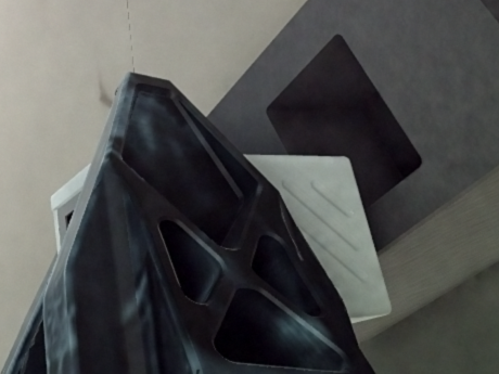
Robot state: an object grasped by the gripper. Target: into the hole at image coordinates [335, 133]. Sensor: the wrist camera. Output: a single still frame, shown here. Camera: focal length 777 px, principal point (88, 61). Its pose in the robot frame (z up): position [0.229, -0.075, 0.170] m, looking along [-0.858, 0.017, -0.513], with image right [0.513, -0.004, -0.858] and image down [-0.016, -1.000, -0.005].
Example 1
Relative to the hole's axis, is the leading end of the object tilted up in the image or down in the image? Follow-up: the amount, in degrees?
Down, 5 degrees
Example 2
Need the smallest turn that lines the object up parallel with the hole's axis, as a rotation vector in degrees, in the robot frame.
[4, 7, 0]
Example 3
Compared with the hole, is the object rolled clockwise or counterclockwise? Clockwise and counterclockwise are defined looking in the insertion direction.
Clockwise
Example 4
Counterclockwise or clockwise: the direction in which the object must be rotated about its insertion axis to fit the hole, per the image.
counterclockwise
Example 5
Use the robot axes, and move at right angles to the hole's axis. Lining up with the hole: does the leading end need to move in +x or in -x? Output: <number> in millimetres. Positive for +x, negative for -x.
-2
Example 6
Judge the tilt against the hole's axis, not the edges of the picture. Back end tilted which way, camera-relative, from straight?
Away from the camera.
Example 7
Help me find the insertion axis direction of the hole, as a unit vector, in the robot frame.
[0.00, 0.00, -1.00]
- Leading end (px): (328, 247)
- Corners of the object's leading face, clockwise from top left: (274, 193), (351, 154), (396, 313), (307, 335)
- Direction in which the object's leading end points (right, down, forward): [0.91, 0.06, 0.41]
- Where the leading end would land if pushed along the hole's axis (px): (350, 243)
